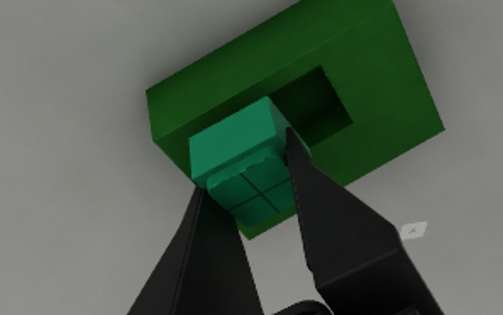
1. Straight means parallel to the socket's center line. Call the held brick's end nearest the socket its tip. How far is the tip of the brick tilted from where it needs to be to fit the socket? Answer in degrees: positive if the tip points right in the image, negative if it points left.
+6°
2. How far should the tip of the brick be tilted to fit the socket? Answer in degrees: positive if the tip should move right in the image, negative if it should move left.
-6°
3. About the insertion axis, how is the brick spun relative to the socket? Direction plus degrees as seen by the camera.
CCW 3°
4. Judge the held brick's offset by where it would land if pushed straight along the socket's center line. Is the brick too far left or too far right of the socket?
left
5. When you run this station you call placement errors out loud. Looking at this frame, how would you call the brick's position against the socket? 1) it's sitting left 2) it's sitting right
1
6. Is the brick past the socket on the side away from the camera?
No
